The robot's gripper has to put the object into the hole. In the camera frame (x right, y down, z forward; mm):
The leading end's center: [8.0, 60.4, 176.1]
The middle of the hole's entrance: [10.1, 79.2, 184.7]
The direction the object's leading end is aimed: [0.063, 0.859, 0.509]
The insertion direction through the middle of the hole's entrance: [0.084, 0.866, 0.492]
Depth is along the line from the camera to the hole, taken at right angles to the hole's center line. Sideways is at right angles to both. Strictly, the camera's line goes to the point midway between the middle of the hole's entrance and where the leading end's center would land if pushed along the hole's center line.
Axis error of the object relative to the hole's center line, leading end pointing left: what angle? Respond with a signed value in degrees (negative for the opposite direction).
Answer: +1
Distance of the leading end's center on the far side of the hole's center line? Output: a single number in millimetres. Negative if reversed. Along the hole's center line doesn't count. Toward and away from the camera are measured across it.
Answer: +1.9
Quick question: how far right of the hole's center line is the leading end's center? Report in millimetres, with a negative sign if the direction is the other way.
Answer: -0.3
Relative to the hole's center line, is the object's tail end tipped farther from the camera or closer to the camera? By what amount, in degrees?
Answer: 1° closer
